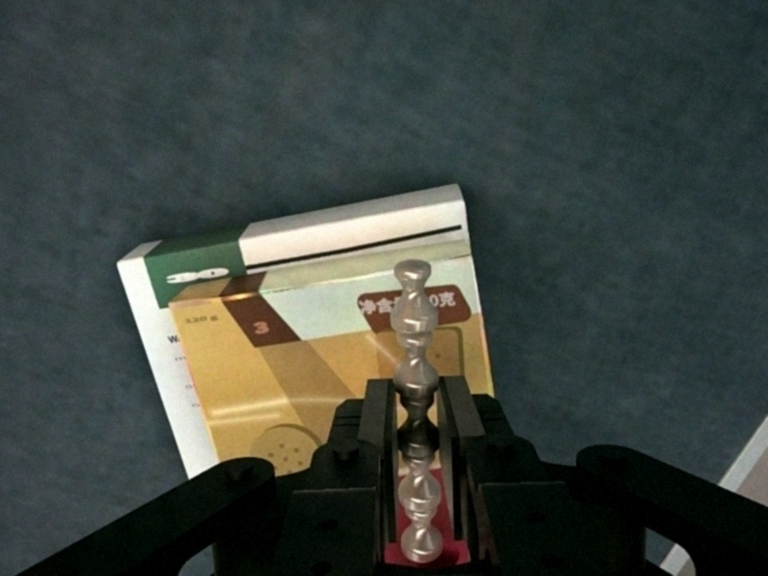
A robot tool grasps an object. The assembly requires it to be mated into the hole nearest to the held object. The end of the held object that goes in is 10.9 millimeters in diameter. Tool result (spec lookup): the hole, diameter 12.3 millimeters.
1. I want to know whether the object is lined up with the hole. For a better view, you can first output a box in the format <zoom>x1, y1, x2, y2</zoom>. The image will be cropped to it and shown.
<zoom>360, 396, 540, 576</zoom>
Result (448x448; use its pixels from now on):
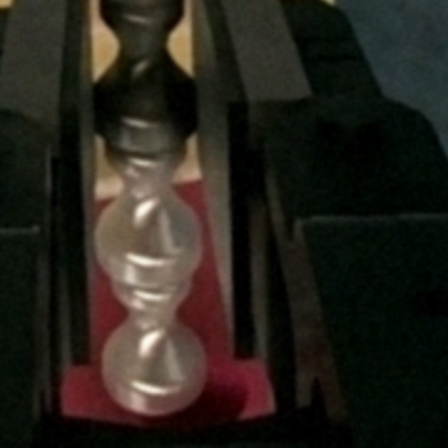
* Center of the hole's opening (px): [191, 396]
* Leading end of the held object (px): [154, 382]
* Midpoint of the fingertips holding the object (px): [144, 74]
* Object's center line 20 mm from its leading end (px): [149, 225]
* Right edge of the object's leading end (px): [205, 377]
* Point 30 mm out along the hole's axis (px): [142, 161]
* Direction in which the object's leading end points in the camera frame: [0.05, 0.94, 0.33]
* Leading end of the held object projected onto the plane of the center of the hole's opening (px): [158, 399]
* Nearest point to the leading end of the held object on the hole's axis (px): [187, 379]
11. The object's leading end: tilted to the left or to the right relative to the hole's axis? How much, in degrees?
8° left
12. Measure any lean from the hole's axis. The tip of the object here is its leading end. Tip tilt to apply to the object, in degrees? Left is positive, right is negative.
-8°
